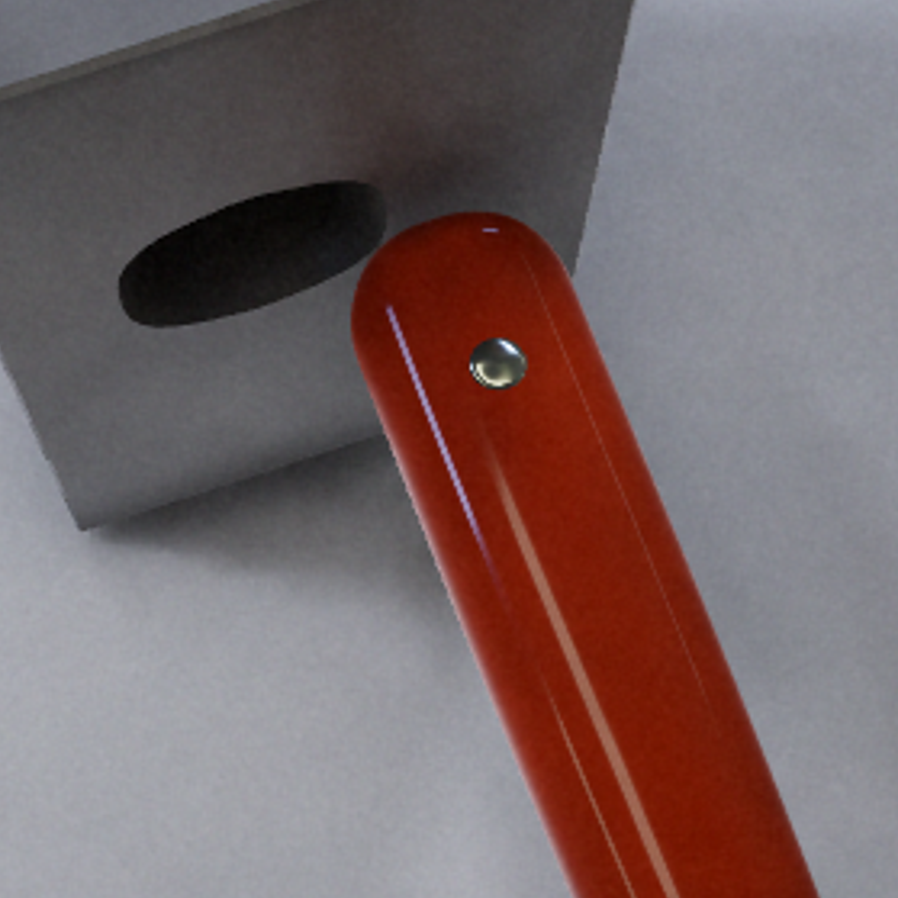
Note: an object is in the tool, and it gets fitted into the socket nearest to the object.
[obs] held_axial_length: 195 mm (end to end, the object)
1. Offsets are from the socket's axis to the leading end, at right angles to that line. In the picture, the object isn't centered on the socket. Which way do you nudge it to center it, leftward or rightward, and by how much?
Leftward, 14.8 mm

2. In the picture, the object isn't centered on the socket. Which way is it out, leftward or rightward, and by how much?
Rightward, 14.8 mm
